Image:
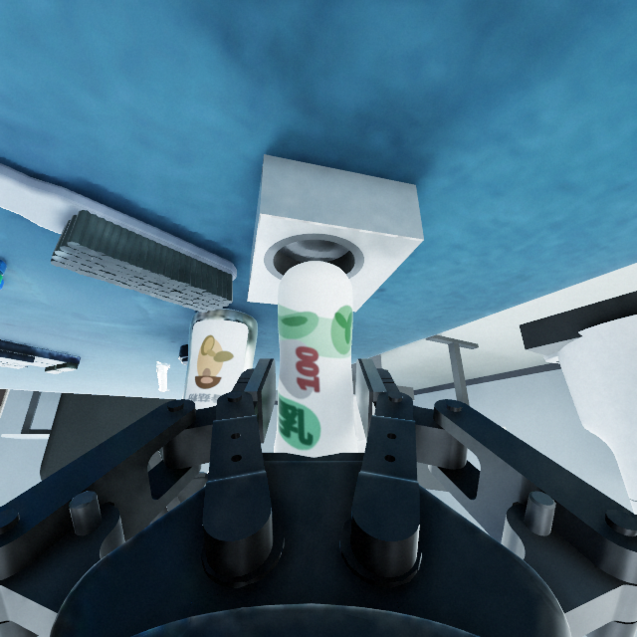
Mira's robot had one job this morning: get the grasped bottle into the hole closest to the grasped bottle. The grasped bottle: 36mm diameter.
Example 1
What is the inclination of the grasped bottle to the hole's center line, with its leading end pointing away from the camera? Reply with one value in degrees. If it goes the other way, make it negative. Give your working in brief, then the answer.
If it were straight, the grasped bottle would be seen about 60° from end-on
It's seen about 67° from end-on
Its tail end leans 67 - 60 = 7° away from the camera, so its leading end points towards the camera
Final answer: -7

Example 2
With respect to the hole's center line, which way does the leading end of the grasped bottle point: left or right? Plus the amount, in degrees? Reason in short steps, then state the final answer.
Leading end at [315, 268]
50 mm back along its center line: [315, 369]
If it were straight, that would be at [315, 367]
The difference has a component of 0.1 px left
At about 2.23 px/mm, that's 0.1 / 2.23 = 0.0 mm
Its tail end leans asin(0.0 / 50) = 0° that way
Final answer: 0°

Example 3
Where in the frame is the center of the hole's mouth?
[314, 263]

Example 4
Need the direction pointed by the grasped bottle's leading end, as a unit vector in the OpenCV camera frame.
[-0.01, -0.97, 0.25]

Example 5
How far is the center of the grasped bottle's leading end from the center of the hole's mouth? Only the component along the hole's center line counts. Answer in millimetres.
2.4 mm

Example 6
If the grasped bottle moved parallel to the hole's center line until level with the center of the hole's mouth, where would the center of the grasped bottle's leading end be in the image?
[315, 263]

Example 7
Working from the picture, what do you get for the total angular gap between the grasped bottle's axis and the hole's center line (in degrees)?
7°
